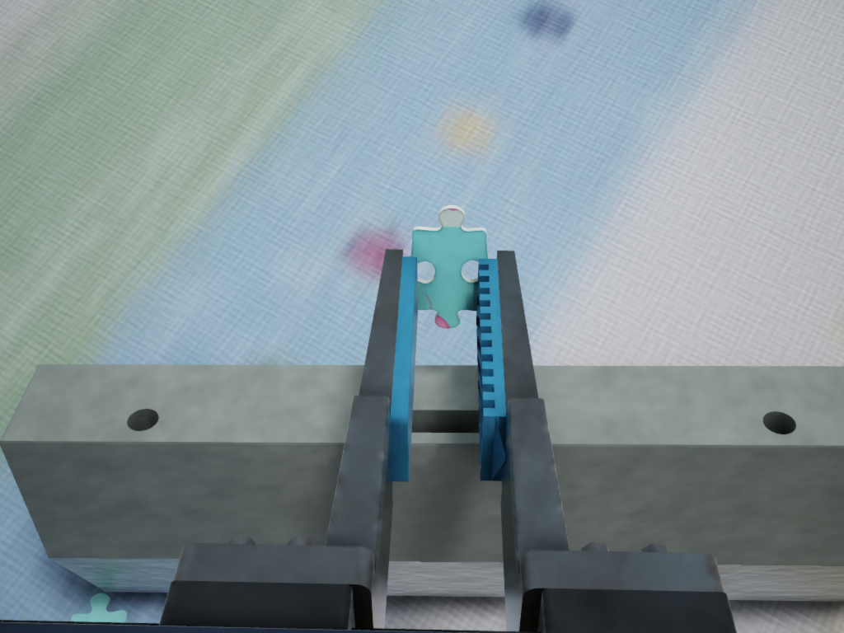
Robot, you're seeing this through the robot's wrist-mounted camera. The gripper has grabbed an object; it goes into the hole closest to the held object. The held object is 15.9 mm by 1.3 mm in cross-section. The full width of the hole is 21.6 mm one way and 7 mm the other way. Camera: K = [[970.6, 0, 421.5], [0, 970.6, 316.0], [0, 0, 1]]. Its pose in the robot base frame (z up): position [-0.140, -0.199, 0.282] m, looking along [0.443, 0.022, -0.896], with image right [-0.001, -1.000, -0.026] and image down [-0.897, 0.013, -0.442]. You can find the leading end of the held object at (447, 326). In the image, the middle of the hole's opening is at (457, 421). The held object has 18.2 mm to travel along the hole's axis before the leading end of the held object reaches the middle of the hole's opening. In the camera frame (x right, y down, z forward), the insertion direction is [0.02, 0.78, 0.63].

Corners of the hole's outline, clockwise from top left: (408, 409), (505, 410), (507, 433), (407, 432)
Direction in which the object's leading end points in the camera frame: [0.00, 0.83, 0.56]
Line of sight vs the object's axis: 55°
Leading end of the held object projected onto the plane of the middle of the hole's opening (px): (447, 388)
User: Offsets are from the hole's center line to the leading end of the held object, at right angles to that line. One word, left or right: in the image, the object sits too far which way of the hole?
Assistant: left
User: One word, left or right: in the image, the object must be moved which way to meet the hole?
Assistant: right
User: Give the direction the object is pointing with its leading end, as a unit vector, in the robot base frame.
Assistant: [-0.49, 0.03, -0.87]
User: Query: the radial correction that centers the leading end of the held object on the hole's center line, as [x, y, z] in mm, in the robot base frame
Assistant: [-9.7, -1.9, 4.4]
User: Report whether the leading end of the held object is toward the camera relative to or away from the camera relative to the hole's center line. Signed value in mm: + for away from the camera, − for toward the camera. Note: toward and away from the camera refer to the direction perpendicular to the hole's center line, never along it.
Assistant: +10.6
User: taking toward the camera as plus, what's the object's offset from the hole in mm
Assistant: -10.6 mm
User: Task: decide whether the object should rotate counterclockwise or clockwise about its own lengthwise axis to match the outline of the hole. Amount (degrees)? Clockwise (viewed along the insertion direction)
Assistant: 0°
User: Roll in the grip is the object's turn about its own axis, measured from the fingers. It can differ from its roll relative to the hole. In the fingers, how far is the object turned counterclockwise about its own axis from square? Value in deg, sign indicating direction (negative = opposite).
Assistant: 0
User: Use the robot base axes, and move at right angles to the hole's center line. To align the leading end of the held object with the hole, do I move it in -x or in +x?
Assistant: -x
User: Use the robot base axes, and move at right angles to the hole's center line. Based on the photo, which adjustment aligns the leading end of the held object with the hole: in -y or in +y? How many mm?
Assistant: -y, 1.9 mm
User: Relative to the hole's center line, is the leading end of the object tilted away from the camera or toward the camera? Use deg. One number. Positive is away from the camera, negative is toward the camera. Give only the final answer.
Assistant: -5
